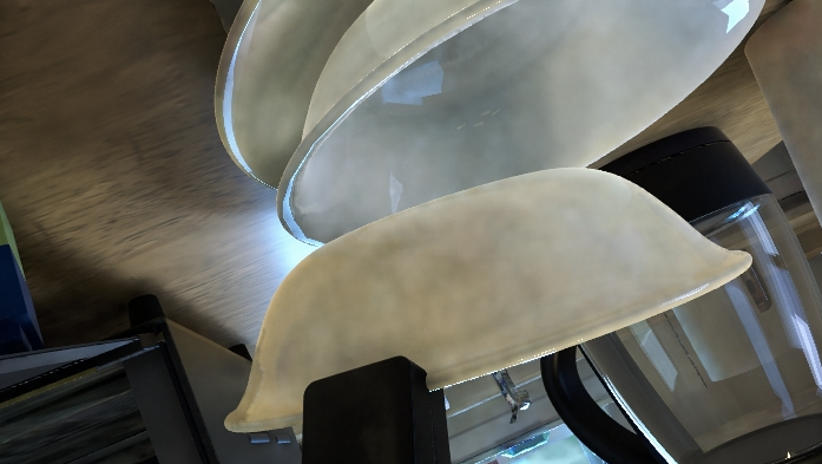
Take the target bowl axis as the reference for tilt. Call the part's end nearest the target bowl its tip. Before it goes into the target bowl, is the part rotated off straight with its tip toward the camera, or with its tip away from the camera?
It's rotated with its tip toward the camera.
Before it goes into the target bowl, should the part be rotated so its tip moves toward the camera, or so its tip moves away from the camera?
It should be rotated so its tip moves away from the camera.
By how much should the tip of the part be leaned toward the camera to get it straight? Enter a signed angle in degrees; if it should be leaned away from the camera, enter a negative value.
-8.9°
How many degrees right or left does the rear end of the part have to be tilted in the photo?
6.8° right.
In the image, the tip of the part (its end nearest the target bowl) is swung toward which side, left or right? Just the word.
right
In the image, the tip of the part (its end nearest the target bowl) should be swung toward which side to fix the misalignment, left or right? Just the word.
left
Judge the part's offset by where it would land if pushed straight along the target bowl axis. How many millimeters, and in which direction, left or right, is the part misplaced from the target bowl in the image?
29.0 mm, left
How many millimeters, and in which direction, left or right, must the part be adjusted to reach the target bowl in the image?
29.0 mm, right
